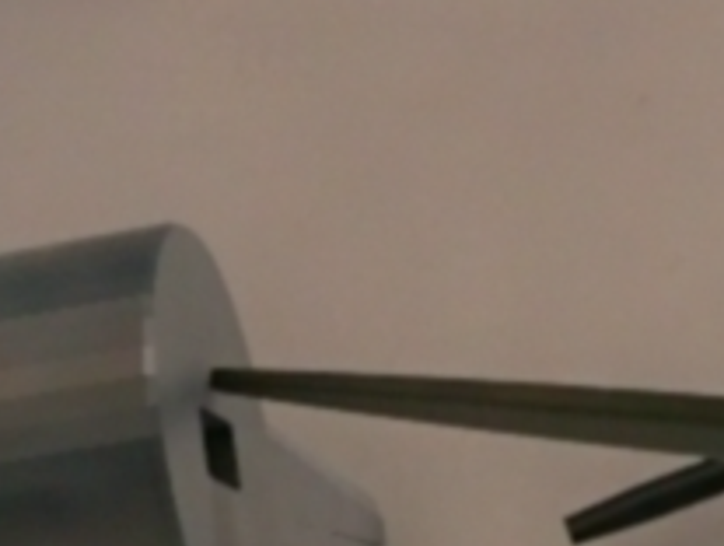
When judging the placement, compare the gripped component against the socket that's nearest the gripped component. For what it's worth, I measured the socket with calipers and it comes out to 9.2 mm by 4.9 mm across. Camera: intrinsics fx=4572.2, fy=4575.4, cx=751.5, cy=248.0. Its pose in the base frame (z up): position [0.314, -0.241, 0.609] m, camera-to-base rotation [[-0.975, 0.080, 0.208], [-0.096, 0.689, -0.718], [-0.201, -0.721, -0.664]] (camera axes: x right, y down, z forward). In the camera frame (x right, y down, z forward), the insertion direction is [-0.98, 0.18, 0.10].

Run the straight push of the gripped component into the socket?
No. Swing the gripped component's rear end 15.4° toward the top of the picture, pivoting on its leading end. Turn it 13.0° counterclockwise, as seen from its rear end. Move the gripped component 5 mm toward the bottom of the picture. Then push it straight in.

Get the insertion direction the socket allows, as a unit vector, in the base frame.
[0.99, 0.14, 0.00]

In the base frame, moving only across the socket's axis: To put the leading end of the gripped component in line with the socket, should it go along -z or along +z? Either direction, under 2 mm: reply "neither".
-z

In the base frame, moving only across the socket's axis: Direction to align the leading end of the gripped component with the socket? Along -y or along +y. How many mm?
+y, 3 mm

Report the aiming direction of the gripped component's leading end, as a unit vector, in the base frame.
[0.98, -0.02, 0.21]
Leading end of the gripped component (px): x=210, y=379
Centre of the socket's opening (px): x=220, y=449
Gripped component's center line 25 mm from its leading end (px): x=587, y=415
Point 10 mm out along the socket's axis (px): x=367, y=423
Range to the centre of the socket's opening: 30.3 cm
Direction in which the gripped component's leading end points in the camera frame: [-0.99, -0.09, 0.08]

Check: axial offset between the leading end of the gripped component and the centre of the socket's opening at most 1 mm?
Yes
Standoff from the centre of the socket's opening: 0 mm
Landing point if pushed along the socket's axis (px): x=206, y=380
